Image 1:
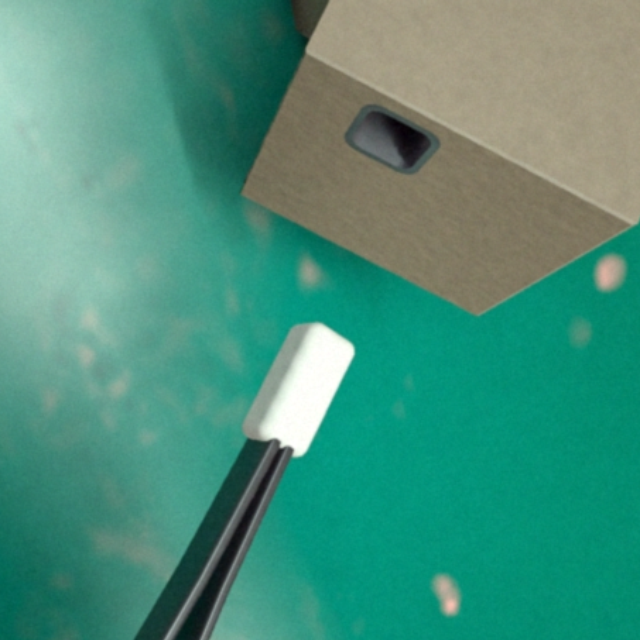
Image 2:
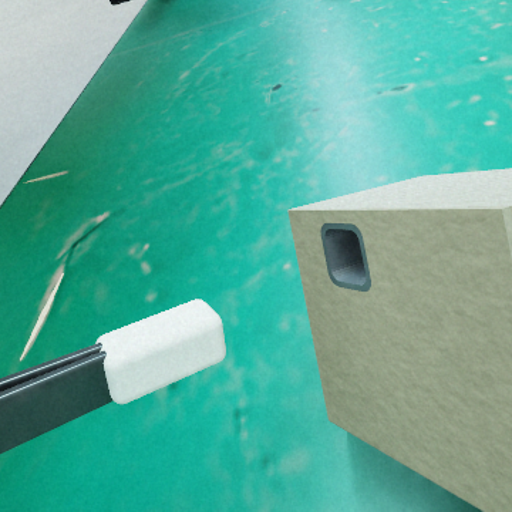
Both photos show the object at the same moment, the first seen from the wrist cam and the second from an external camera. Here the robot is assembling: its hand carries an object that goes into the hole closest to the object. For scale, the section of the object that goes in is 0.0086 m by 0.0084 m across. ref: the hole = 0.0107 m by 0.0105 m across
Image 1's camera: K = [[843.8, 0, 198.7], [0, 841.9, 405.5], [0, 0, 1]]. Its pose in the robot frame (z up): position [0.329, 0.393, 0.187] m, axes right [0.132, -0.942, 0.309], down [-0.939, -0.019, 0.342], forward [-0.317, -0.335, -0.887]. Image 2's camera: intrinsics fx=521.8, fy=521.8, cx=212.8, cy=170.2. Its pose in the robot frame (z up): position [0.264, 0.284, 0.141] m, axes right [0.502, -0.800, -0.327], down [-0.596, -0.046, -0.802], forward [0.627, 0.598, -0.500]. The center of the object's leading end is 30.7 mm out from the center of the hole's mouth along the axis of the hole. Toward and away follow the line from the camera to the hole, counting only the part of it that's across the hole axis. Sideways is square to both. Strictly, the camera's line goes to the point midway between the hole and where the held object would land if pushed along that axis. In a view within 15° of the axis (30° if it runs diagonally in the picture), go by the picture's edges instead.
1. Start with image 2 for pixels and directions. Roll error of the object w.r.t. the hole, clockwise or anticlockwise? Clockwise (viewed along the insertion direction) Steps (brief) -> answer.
Across its leading end, its midline runs from (212, 303) to (219, 348)
Matched to the hole, that would run from (209, 301) to (222, 351)
So it's rolled about 17° clockwise
Answer: clockwise
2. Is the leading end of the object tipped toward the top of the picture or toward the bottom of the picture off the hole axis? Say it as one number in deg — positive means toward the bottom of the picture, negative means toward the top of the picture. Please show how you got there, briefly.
Leading end at (216, 326)
20 mm back along its center line: (96, 375)
If it were straight, that would be at (95, 367)
The difference has a component of 8.6 px toward the bottom of the picture
At about 7.08 px/mm, that's 8.6 / 7.08 = 1.2 mm
Its rear end leans asin(1.2 / 20) = 3° that way, so its leading end points toward the top of the picture
Answer: -3
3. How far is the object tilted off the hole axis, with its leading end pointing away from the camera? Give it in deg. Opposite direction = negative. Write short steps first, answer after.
If it were straight, the object would be seen about 69° from end-on
It's seen about 72° from end-on
Its rear end leans 72 - 69 = 3° further from the camera, so its leading end points nearer to the camera
Answer: -3
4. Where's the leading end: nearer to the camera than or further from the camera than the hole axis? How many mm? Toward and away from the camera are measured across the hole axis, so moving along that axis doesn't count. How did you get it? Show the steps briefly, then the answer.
Image 2: leading end at (216, 326), hole at (344, 256)
Image 1: leading end at (326, 333), hole at (390, 141)
Let g be the gap along the axis, d the offset away from image 2's camera, and s the offset downward in image 2
s ≈ 4.6 mm
In image 2 it looks 23.2 mm out along the axis: 0.81 g + 0.59 d - 0.02 s = 23.2
In image 1 it looks 3.3 mm across the axis (right is positive): -0.99 d + 0.15 s = 3.3
Solving: g = 30.7 mm, d = -2.6 mm
Answer: 2.6 mm nearer
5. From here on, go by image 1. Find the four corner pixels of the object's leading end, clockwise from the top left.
(290, 320), (318, 317), (362, 346), (332, 348)
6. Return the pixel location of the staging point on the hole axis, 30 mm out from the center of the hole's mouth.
(312, 310)
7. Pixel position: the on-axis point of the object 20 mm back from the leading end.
(265, 452)
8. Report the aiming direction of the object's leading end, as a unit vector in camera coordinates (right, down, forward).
[0.46, -0.88, 0.15]
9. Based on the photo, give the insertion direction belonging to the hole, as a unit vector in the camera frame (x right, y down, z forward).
[0.42, -0.88, 0.21]
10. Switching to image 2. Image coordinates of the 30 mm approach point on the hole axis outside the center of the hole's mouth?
(206, 299)
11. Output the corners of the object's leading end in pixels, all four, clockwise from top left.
(201, 293), (224, 315), (231, 361), (208, 336)
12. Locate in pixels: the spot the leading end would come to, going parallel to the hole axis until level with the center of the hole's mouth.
(361, 277)
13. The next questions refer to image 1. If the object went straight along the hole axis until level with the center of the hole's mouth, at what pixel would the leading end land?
(403, 163)
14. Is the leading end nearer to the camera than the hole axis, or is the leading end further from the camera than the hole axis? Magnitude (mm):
4.2 mm further
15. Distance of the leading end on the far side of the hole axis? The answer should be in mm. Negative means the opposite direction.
4.2
